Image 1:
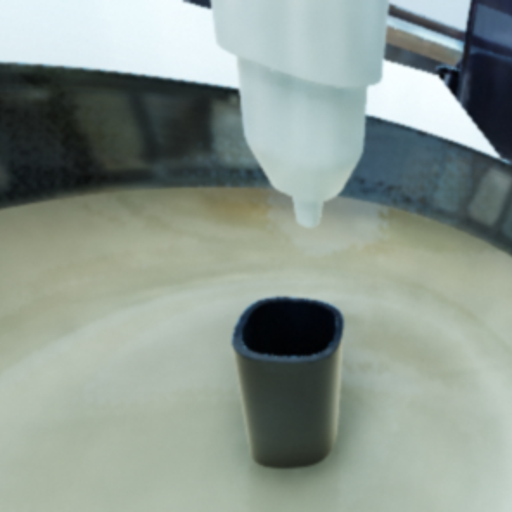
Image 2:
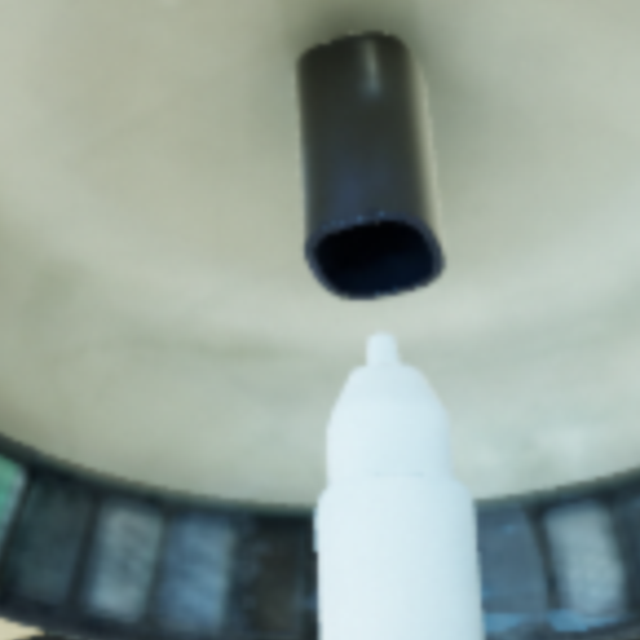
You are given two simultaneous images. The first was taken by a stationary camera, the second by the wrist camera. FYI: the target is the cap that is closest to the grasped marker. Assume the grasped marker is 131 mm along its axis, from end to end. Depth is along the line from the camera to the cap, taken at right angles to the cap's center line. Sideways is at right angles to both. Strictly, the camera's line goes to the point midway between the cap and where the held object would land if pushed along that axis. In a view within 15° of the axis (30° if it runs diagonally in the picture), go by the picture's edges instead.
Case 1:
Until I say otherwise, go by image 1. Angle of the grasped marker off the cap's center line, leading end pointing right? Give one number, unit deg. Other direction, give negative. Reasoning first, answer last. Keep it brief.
Leading end at [308, 225]
20 mm back along its center line: [307, 102]
If it were straight, that would be at [308, 102]
The difference has a component of 1.5 px left
At about 7.94 px/mm, that's 1.5 / 7.94 = 0.2 mm
Its back end leans asin(0.2 / 20) = 1° that way, so its leading end points right
So: 1
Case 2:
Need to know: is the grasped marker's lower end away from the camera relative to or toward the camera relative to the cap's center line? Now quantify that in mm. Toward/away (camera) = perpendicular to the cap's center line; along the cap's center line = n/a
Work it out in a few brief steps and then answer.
Image 1: leading end at [308, 225], cap at [291, 327]
Image 2: leading end at [381, 336], cap at [375, 258]
Let g be the gap along the axis, d the offset away from image 1's camera, and s the offset to the right in image 1
s ≈ 2.9 mm
In image 1 it looks 17.6 mm out along the axis: 0.73 g + 0.68 d - 0.02 s = 17.6
In image 2 it looks 9.9 mm out along the axis: 0.78 g - 0.56 d - 0.27 s = 9.9
Solving: g = 18.3 mm, d = 6.4 mm
So: 6.4 mm away
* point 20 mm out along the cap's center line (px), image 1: [288, 234]
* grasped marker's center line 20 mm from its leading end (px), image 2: [391, 474]
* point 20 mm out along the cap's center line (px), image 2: [385, 380]
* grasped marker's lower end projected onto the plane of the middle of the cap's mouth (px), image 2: [371, 225]
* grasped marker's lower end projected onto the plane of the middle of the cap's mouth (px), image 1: [308, 305]
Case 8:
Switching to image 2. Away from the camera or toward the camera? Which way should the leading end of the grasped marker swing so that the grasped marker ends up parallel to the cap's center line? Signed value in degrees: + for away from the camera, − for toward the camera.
1
